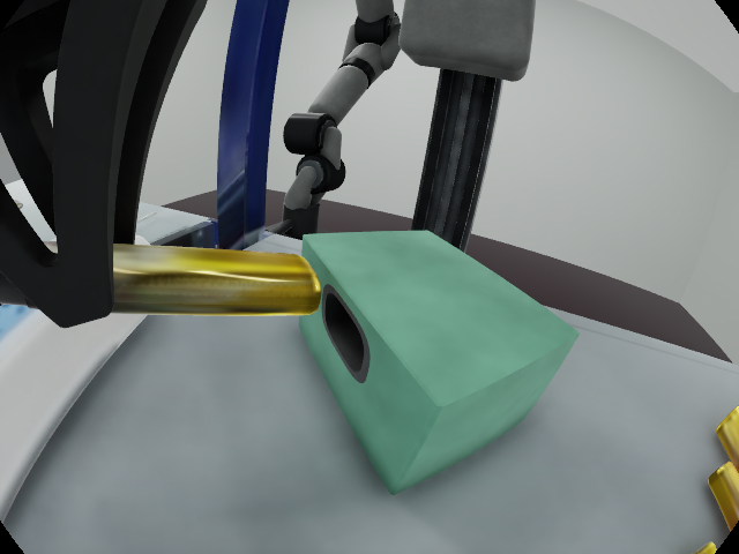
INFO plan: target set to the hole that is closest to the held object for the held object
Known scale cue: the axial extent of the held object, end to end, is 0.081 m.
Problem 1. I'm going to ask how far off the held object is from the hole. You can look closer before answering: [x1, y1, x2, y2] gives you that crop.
[50, 130, 390, 470]
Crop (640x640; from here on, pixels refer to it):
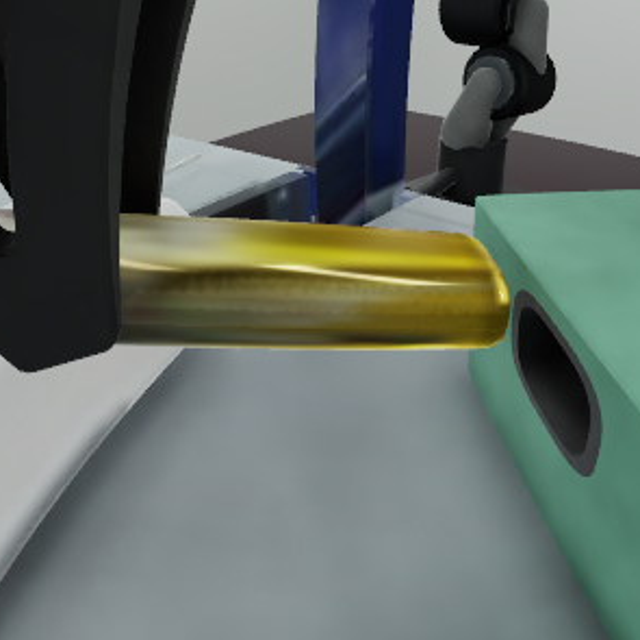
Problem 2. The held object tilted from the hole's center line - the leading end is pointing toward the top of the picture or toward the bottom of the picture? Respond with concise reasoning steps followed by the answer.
Leading end at [488, 287]
30 mm back along its center line: [267, 280]
If it were straight, that would be at [269, 311]
The difference has a component of 28.9 px toward the top of the picture
At about 8.0 px/mm, that's 28.9 / 8.0 = 3.6 mm
Its back end leans asin(3.6 / 30) = 7° that way, so its leading end points toward the bottom of the picture
Final answer: down
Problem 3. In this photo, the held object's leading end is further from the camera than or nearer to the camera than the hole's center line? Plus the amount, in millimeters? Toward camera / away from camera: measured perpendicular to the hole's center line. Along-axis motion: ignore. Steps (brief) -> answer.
Leading end at [488, 287], hole at [549, 378]
Gap along the axis ≈ 6.8 mm
Pushed straight in, it lands at [533, 282]
Its miss has a component of 1.2 px further from the camera
Scale that way ≈ 2.57 px/mm
Offset = 1.2 / 2.57 = 0.5 mm
Final answer: further, 0.5 mm
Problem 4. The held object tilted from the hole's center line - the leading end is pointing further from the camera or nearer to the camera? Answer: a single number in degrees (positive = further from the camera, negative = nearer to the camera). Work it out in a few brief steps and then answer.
If it were straight, the held object would be seen about 73° from end-on
It's seen about 68° from end-on
Its back end leans 73 - 68 = 5° nearer to the camera, so its leading end points further from the camera
Final answer: 5
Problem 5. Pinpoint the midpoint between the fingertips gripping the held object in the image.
[95, 305]
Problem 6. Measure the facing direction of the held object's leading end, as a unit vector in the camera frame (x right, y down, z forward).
[0.84, 0.04, 0.54]
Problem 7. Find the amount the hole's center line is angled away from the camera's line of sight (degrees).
69 degrees
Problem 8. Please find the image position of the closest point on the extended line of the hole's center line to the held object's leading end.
[503, 386]
